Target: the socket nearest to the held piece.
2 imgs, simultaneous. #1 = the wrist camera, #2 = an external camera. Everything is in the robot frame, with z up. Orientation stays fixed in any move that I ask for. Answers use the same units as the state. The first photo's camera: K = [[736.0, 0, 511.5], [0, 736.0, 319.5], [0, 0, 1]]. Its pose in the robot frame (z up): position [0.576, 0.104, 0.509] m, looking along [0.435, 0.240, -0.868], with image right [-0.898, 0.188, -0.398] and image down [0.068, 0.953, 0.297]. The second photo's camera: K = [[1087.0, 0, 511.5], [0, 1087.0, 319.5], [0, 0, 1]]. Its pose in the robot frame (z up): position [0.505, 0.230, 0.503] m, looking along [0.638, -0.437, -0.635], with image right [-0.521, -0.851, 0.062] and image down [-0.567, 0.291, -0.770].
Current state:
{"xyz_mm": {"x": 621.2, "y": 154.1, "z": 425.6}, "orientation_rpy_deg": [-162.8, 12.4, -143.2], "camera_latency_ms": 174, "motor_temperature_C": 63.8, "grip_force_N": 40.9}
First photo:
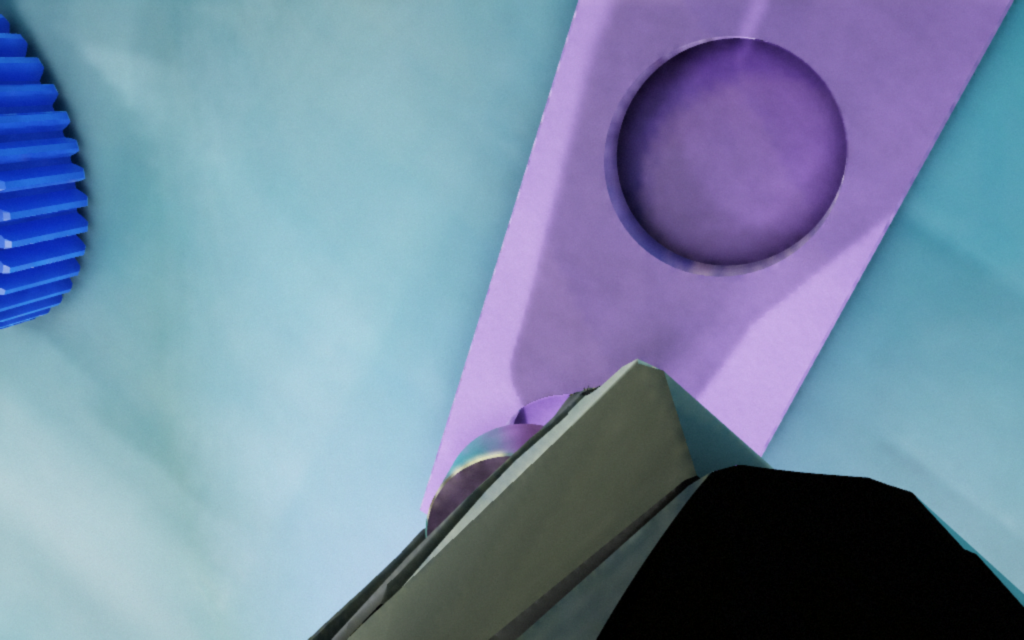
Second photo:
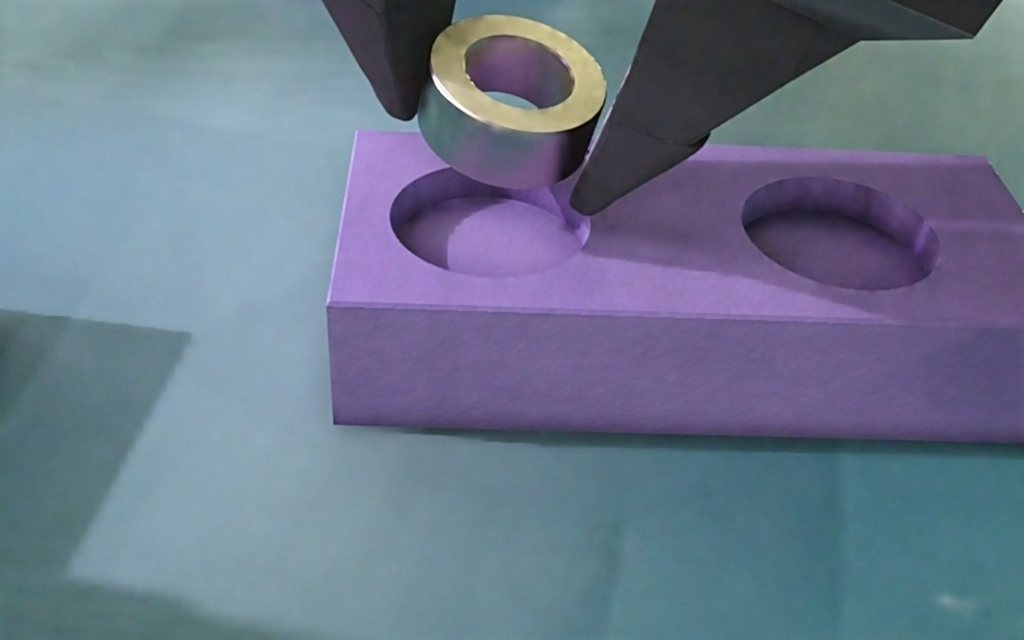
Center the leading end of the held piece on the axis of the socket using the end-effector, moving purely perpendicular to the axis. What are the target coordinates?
{"x": 618.3, "y": 157.2, "z": 425.6}

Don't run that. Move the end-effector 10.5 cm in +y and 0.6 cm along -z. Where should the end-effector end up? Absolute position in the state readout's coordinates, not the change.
{"x": 621.2, "y": 259.1, "z": 419.6}
